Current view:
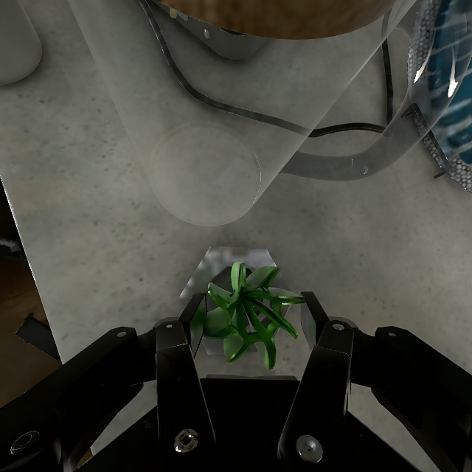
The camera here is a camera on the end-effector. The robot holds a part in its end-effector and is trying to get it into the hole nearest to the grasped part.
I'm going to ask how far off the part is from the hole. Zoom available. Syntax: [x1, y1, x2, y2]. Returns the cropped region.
[190, 250, 300, 360]
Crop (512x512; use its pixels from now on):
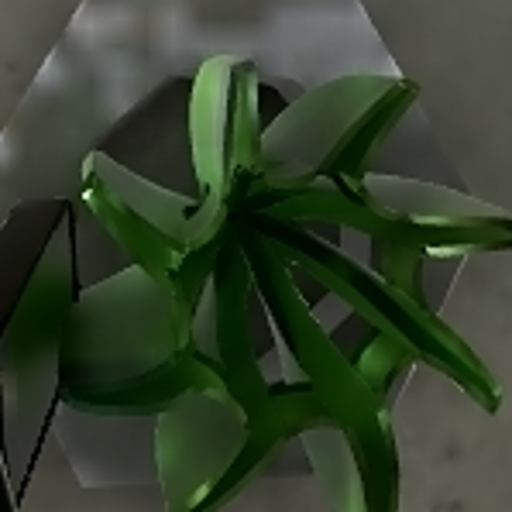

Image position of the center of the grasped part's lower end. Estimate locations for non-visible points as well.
(232, 216)

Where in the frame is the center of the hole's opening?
(227, 222)

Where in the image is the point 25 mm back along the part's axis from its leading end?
(264, 255)

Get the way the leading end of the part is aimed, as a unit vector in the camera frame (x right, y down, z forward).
[-0.16, 0.04, 0.99]

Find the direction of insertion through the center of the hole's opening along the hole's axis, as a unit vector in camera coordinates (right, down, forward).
[-0.18, 0.19, 0.96]

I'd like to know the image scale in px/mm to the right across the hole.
6.0

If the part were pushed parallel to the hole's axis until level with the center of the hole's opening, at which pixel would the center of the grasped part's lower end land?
(228, 215)

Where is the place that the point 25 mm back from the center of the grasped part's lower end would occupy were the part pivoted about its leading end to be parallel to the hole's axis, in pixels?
(267, 226)

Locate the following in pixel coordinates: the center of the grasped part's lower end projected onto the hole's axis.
(230, 223)

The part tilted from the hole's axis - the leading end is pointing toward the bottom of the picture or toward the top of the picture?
Up

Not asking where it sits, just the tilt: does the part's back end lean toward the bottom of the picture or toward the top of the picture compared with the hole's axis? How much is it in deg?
9.0° down

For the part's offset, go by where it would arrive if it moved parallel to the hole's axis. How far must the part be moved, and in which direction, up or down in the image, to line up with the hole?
1.1 mm down

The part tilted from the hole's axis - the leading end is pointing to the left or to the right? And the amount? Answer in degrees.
0.9° right
